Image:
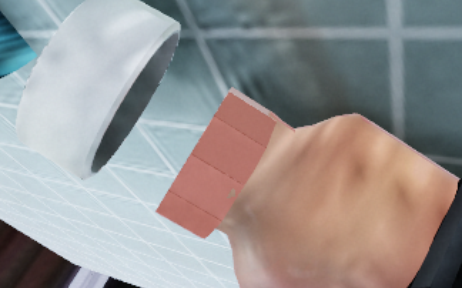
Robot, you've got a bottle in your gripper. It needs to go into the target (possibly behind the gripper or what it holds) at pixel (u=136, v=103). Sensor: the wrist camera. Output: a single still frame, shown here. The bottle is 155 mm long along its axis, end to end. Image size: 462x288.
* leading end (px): [192, 148]
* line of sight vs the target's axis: 82 deg
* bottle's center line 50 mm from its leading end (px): [355, 245]

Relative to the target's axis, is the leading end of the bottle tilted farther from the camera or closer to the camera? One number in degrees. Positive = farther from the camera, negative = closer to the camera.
+1
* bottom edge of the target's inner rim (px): [94, 173]
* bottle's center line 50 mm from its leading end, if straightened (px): [354, 242]

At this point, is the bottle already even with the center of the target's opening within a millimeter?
no

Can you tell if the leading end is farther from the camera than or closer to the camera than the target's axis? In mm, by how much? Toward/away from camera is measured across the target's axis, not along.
Hard to tell from this view: somewhere between 0.0 mm and 10.0 mm farther. A closer look or another angle would help.
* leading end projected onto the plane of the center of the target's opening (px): [132, 113]

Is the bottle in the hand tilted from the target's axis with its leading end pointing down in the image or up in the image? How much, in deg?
up, 1 deg
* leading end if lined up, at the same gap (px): [198, 139]

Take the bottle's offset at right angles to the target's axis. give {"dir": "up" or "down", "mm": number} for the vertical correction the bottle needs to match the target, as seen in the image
{"dir": "up", "mm": 2.7}

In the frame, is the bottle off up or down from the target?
down
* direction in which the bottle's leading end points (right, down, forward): [-0.84, -0.51, -0.15]
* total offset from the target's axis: 3.8 mm
